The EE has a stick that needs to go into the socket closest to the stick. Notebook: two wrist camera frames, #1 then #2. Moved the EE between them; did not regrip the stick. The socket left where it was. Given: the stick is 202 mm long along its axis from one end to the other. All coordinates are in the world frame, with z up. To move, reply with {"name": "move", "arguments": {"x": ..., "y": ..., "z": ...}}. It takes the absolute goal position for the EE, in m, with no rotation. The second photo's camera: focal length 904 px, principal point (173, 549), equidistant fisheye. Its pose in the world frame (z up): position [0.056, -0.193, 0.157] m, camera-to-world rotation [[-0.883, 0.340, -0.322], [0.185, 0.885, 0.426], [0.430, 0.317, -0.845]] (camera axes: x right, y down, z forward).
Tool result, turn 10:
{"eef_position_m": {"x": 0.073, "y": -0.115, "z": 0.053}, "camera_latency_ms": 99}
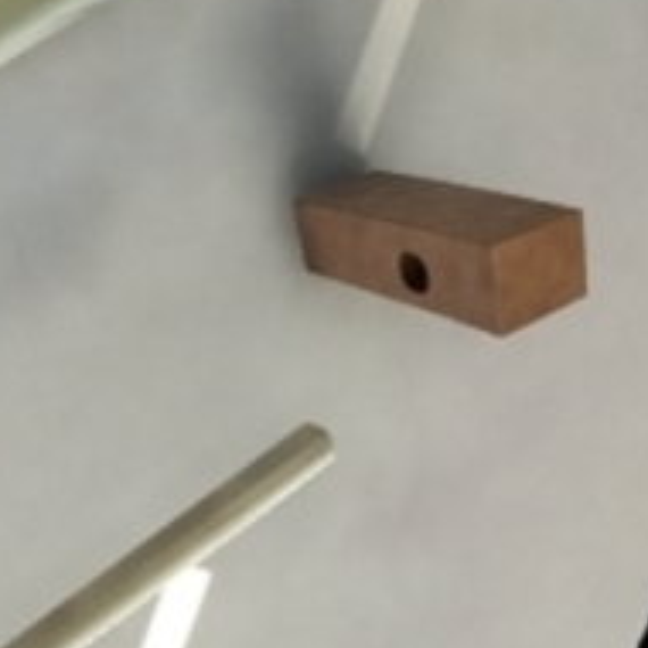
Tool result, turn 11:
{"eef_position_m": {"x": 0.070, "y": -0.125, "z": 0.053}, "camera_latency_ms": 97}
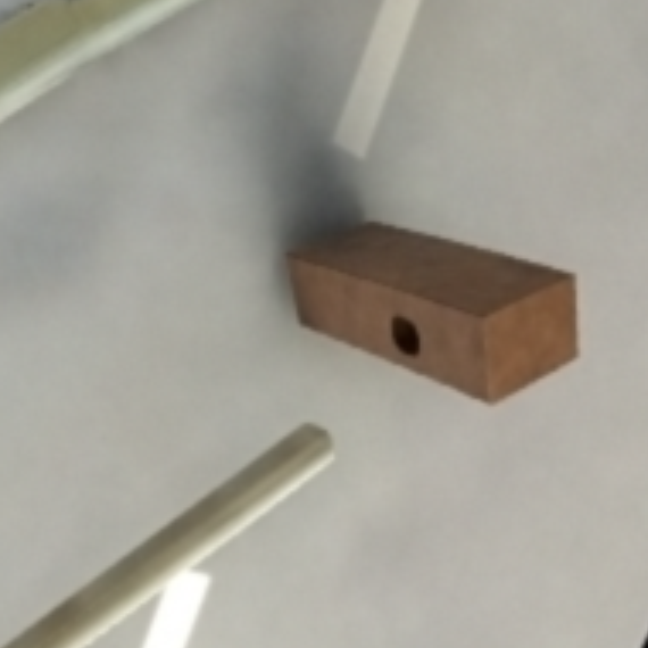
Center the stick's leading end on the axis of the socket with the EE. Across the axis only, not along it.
{"name": "move", "arguments": {"x": 0.071, "y": -0.130, "z": 0.043}}
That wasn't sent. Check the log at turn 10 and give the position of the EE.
{"x": 0.073, "y": -0.115, "z": 0.053}
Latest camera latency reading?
97 ms
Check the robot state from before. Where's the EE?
{"x": 0.070, "y": -0.125, "z": 0.053}
